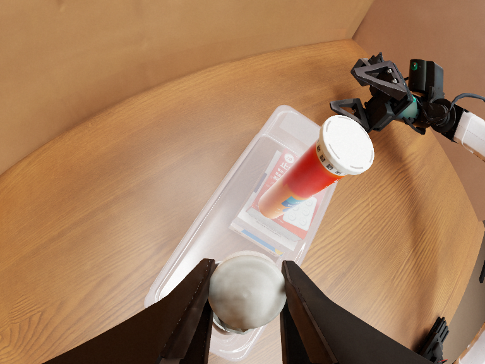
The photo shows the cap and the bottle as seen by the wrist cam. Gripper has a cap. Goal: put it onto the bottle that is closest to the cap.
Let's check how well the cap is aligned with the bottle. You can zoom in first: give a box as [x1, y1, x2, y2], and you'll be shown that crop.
[140, 174, 330, 364]
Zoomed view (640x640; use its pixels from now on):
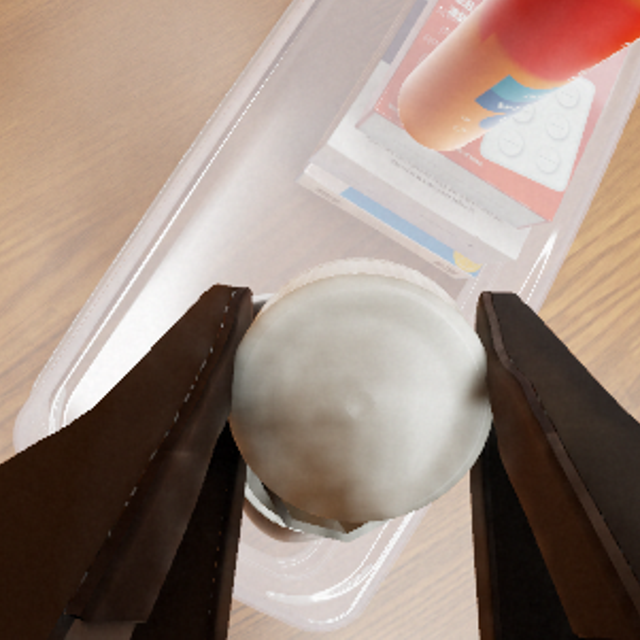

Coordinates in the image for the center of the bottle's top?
(342, 464)

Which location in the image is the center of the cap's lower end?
(360, 373)

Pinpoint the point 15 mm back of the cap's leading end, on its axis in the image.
(360, 404)

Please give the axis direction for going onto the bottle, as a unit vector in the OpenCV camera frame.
[-0.21, 0.34, 0.92]

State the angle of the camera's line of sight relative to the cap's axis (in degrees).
13°

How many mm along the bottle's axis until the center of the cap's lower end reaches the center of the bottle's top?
13.1 mm

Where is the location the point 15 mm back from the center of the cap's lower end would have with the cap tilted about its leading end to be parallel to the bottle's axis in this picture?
(392, 384)

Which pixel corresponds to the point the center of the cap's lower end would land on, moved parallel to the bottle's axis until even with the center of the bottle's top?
(339, 365)

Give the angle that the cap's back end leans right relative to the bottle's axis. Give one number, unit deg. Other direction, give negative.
-13

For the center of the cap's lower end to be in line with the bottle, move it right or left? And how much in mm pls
right, 0.4 mm

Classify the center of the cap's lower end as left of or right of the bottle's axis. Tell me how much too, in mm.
left, 0.4 mm

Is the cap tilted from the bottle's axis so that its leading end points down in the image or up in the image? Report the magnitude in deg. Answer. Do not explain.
up, 8°

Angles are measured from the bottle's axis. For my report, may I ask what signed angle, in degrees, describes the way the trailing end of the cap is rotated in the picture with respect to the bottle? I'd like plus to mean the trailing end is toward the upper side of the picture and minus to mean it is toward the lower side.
-8°

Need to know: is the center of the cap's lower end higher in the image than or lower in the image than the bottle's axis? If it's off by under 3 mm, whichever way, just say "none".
higher
